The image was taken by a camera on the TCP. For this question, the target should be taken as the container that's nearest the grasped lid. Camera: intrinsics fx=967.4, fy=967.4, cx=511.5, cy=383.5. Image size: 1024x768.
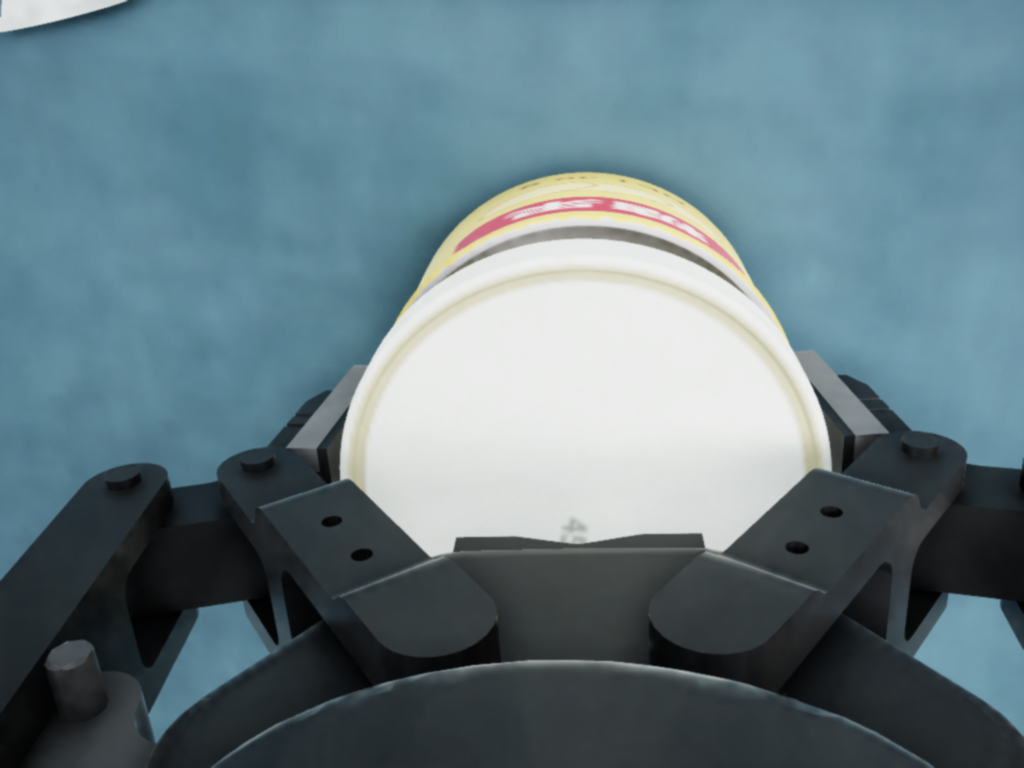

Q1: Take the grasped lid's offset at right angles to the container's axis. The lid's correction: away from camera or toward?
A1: Toward the camera.
